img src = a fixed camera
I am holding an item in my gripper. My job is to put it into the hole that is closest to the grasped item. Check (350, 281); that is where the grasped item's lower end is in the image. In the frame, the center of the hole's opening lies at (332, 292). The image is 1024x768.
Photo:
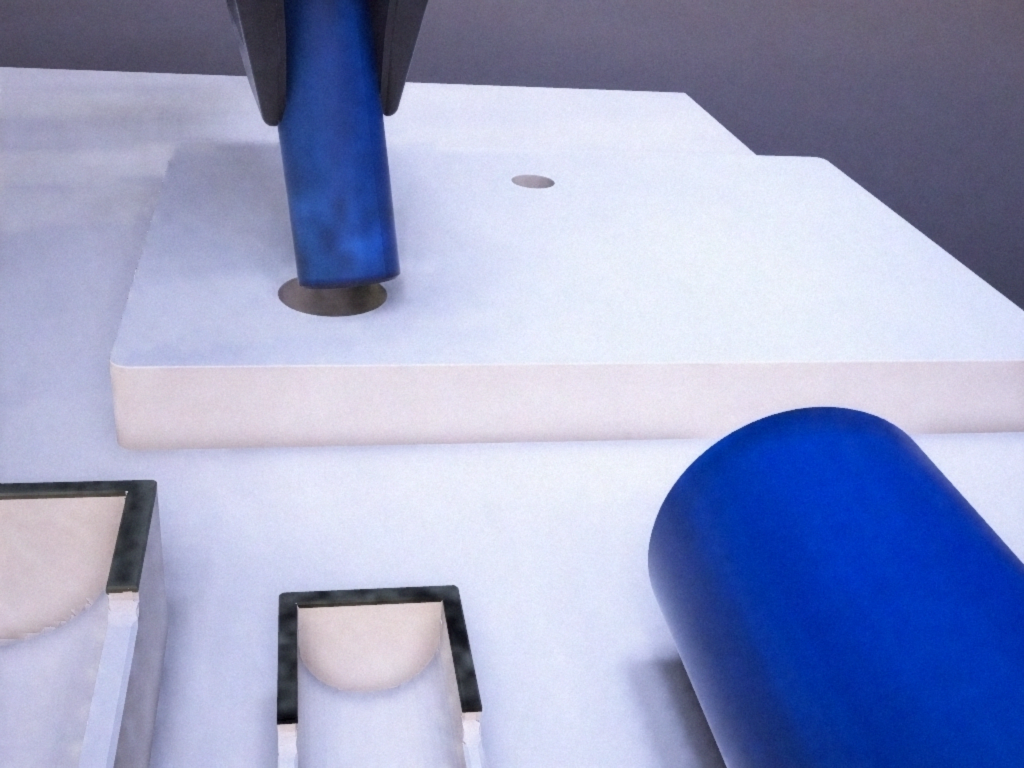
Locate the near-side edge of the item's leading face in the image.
(348, 287)
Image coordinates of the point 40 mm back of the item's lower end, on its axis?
(317, 13)
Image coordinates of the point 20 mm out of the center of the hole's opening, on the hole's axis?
(333, 172)
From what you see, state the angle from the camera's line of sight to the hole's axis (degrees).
66 degrees
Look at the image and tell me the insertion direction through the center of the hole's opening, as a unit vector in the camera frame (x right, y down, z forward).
[-0.08, 0.88, 0.47]
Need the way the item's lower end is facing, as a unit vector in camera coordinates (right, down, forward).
[0.09, 0.97, 0.22]
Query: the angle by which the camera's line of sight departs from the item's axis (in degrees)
83 degrees
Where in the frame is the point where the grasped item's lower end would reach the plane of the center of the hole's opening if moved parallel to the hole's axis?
(349, 303)
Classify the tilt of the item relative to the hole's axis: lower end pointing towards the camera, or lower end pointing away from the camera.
Towards
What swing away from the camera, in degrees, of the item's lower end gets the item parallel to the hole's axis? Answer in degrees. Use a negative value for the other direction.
+17
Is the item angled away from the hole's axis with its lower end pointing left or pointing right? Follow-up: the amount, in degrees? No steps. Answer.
Right, 7 degrees
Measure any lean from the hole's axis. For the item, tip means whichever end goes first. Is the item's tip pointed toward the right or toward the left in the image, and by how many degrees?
Toward the right, 7°
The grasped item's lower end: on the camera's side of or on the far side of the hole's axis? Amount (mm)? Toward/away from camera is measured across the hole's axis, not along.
Camera's side, 3.9 mm
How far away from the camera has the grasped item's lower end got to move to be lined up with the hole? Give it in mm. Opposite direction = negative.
+3.9
